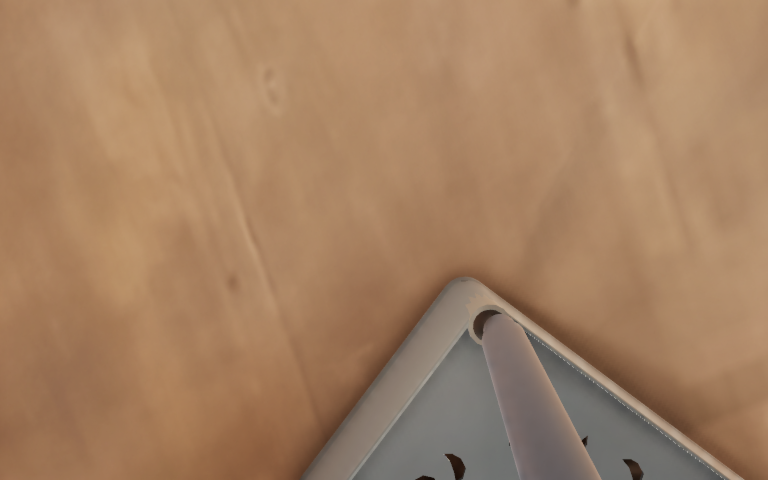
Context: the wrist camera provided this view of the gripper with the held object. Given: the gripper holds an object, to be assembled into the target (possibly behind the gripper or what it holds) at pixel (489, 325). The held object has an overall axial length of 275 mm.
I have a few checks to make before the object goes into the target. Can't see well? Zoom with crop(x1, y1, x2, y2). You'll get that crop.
crop(450, 280, 550, 380)
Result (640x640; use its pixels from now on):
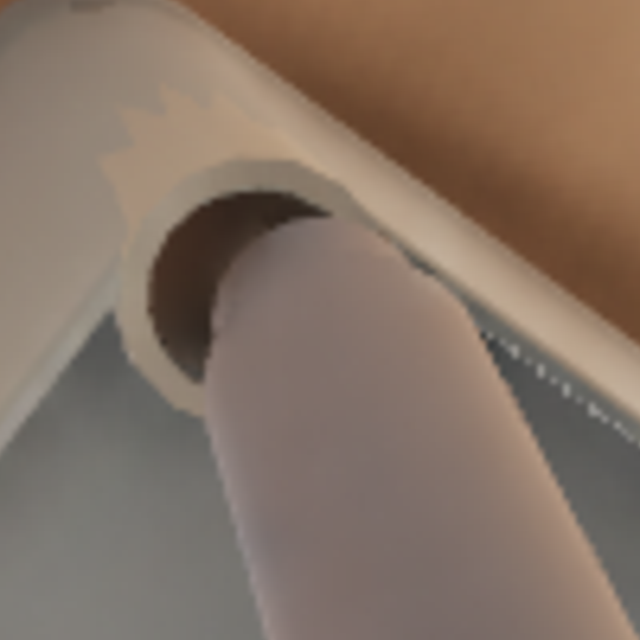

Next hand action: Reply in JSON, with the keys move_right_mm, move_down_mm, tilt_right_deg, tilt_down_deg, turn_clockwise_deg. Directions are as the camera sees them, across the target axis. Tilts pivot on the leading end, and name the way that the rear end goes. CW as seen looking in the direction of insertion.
{"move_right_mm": -2.5, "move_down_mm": -0.4, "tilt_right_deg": 7, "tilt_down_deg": 0, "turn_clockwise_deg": 0}
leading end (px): (320, 322)
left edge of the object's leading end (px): (212, 321)
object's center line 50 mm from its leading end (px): (403, 532)
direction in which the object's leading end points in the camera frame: [0.04, -0.11, 0.99]
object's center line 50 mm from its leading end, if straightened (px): (527, 536)
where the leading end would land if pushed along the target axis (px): (297, 299)
